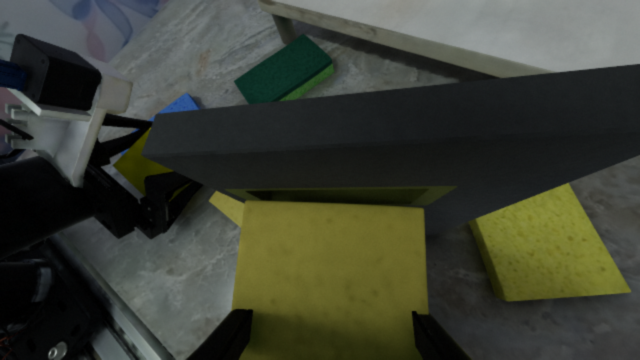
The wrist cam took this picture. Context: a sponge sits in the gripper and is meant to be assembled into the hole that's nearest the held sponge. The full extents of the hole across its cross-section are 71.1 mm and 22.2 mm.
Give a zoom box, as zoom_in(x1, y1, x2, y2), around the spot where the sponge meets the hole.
zoom_in(160, 10, 510, 360)
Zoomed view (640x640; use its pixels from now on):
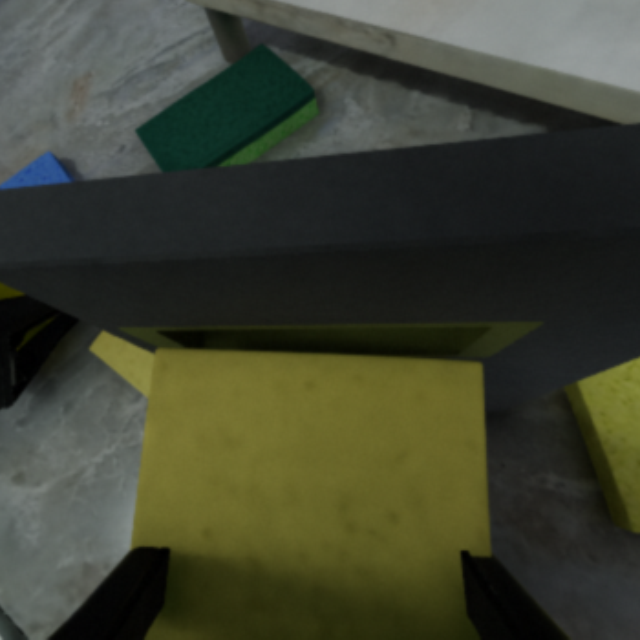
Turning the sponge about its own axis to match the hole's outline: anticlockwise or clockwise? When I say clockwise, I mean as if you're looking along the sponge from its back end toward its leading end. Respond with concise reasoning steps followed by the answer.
Across its leading end, its midline runs from (172,353) to (462,365)
Matched to the hole, that would run from (181,357) to (470,361)
So it's rolled about 10° clockwise
Answer: anticlockwise
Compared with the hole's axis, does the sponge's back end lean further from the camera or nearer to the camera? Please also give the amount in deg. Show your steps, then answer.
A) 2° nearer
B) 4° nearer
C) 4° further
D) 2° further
If it were straight, the sponge would be seen about 77° from end-on
It's seen about 81° from end-on
Its back end leans 81 - 77 = 4° further from the camera, so its leading end points nearer to the camera
Answer: C
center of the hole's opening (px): (316,343)
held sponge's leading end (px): (314,359)
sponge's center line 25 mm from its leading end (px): (311,472)
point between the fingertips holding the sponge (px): (308,527)
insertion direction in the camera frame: [0.05, -0.94, 0.34]
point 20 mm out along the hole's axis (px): (313,432)
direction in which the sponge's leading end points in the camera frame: [0.04, -0.96, 0.27]
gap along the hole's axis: 3.3 mm
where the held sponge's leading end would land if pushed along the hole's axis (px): (315,346)
